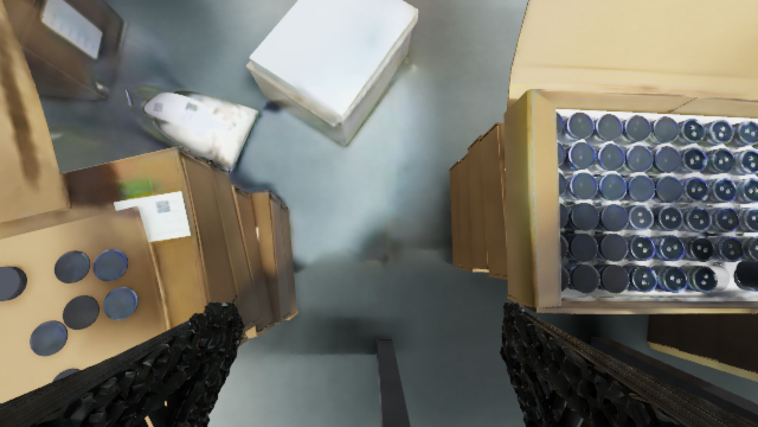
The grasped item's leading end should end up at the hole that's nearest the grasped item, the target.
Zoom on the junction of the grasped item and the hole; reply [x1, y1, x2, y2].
[638, 220, 758, 340]
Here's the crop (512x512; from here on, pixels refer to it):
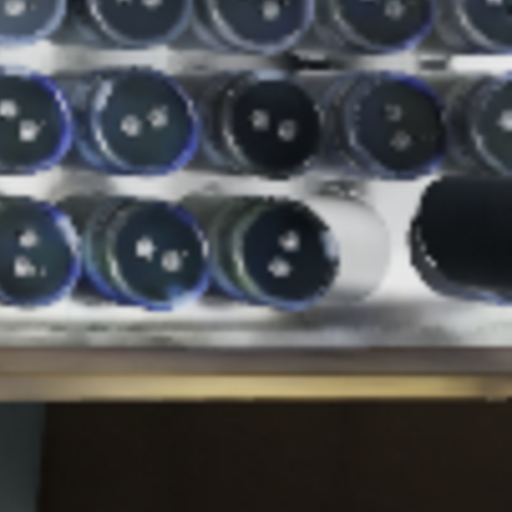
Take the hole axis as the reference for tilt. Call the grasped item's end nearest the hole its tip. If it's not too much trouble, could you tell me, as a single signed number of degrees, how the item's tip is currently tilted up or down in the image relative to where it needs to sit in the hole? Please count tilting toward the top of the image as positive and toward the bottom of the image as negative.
-6°
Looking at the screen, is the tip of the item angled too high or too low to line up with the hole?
Too low
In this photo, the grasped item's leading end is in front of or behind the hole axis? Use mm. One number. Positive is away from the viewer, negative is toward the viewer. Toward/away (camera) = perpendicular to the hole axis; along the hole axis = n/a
6
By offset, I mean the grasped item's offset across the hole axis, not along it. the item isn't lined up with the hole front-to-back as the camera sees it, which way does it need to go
forward, toward the camera
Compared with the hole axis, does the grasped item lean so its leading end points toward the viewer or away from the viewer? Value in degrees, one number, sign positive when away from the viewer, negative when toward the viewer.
-6
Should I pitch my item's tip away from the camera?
Yes.
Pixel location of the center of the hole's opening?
[337, 246]
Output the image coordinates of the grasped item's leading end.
[459, 231]
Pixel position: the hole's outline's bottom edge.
[336, 302]
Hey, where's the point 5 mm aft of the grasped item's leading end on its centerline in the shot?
[482, 232]
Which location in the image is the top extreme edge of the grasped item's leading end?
[451, 173]
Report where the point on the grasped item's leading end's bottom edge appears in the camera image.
[467, 290]
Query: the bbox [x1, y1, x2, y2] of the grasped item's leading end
[413, 174, 505, 290]
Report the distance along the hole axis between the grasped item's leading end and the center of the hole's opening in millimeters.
26 mm
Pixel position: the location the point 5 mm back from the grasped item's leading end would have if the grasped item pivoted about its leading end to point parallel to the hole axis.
[481, 233]
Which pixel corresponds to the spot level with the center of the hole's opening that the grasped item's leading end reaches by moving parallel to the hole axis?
[354, 220]
